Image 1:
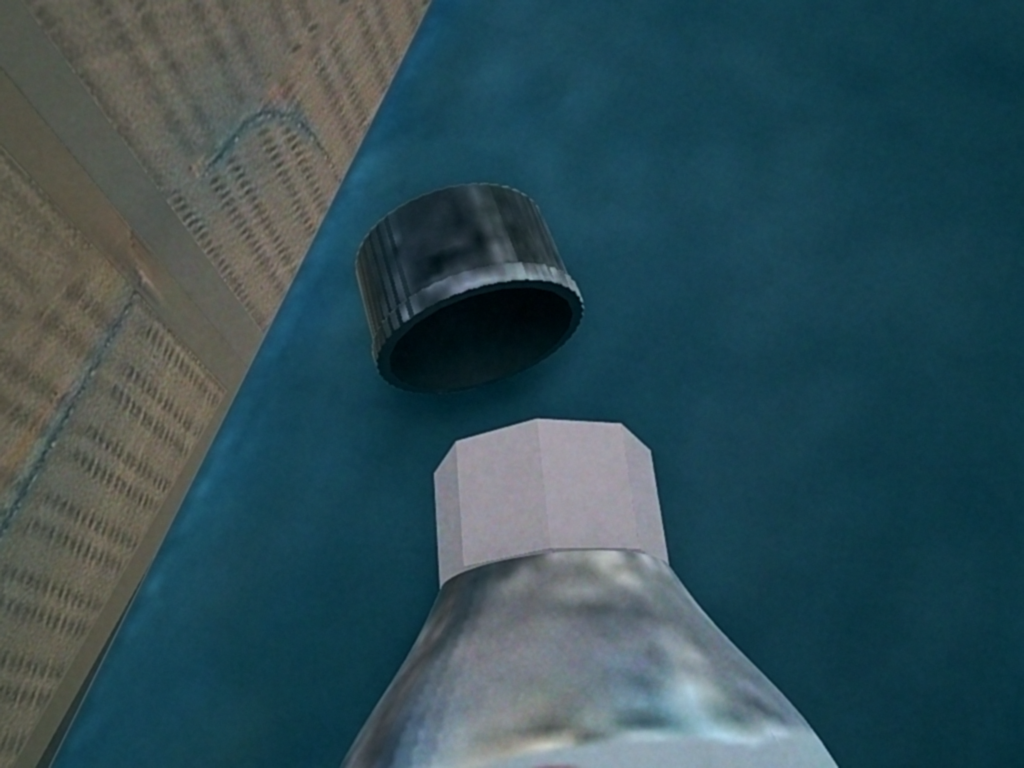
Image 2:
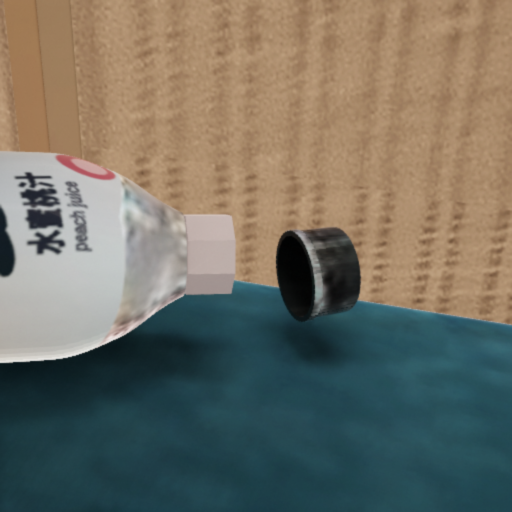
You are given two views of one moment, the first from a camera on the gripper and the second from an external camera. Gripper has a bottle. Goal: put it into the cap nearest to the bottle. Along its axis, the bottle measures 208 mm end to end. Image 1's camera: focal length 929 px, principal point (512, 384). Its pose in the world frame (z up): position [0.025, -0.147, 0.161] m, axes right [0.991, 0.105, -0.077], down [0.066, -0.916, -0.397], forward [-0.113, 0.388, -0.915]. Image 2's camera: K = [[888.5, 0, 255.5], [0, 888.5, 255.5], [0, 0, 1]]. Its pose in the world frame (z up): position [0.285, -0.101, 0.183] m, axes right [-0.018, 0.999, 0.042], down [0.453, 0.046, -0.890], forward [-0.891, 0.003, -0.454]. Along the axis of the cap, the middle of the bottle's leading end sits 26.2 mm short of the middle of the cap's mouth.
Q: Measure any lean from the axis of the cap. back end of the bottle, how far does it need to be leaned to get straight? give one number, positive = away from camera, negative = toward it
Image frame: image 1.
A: +2°
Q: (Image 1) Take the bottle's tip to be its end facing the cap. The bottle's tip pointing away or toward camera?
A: away
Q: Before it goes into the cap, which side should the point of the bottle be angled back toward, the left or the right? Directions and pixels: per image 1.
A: It should be angled back toward the left.
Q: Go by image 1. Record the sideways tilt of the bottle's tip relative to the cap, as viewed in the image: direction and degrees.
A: Right, 12°
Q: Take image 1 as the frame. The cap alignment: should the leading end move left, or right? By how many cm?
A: 0.2 cm left
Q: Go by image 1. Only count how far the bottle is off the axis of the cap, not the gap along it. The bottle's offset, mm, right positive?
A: 2 mm
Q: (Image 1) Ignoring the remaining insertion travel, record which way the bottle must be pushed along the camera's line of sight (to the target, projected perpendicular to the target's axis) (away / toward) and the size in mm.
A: Away, 14 mm
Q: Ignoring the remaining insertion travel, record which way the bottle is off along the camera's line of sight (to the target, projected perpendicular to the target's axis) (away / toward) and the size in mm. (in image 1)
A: Toward, 14 mm
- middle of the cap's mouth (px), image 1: (482, 341)
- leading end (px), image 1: (541, 461)
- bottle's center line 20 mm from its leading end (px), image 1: (558, 616)
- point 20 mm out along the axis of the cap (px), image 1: (521, 457)
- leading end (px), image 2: (229, 253)
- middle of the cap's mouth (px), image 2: (294, 276)
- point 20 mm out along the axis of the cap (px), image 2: (242, 284)
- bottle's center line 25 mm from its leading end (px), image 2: (155, 254)
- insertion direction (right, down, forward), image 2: [0.92, -0.14, 0.36]
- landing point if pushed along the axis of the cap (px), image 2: (299, 243)
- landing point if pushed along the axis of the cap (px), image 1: (483, 294)
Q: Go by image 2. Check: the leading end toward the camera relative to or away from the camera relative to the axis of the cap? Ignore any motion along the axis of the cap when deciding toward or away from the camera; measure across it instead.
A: toward
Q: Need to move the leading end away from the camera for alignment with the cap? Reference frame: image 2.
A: yes
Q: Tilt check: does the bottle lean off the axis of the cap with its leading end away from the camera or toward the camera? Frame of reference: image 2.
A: toward
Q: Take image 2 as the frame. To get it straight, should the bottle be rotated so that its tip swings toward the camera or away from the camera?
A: Away from the camera
